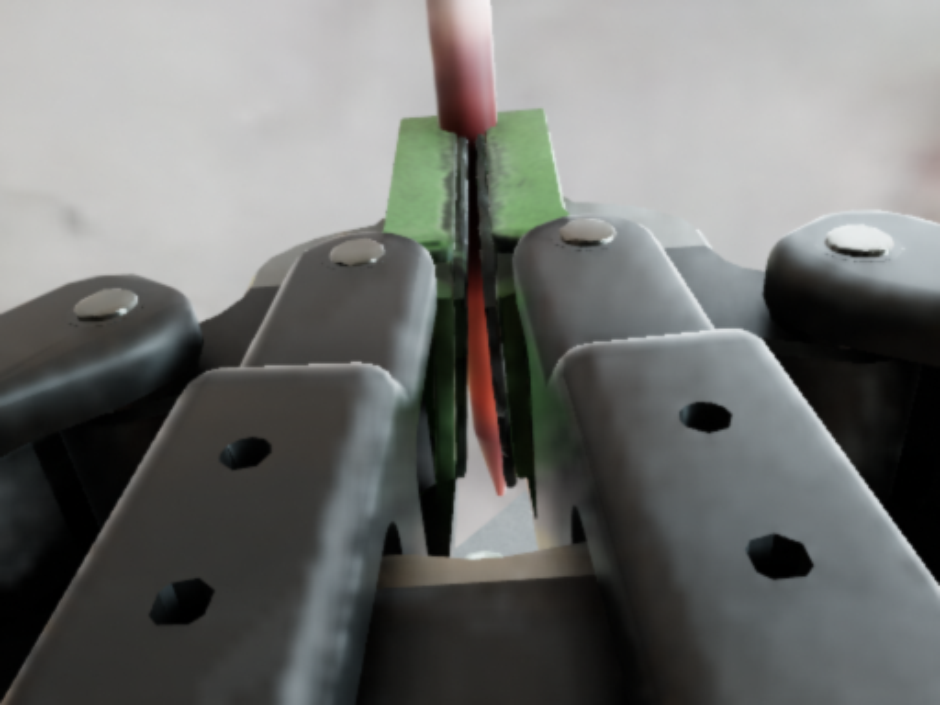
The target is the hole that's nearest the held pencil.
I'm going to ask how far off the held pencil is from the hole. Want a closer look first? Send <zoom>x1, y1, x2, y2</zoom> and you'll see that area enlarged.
<zoom>290, 300, 690, 700</zoom>
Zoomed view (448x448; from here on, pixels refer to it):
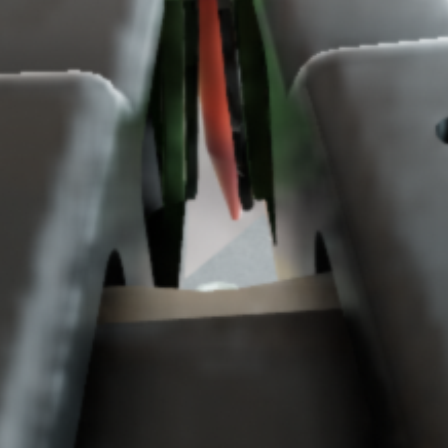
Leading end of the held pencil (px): (236, 218)
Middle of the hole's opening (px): (219, 309)
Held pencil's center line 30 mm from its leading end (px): (223, 78)
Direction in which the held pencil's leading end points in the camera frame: [0.08, 0.75, 0.66]
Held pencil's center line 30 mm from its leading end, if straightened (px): (256, 70)
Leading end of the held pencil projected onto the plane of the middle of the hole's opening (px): (220, 330)

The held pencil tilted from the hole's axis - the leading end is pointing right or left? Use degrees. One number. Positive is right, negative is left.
8

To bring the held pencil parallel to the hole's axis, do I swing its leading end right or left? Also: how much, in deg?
Left, 8 degrees

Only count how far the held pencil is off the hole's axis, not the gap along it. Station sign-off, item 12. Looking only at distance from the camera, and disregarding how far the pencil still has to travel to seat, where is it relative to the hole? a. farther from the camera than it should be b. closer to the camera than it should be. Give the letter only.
b

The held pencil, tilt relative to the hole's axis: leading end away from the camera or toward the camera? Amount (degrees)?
Away, 4 degrees

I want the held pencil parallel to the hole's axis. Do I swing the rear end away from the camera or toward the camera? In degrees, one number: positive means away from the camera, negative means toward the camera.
4
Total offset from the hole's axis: 4.4 mm
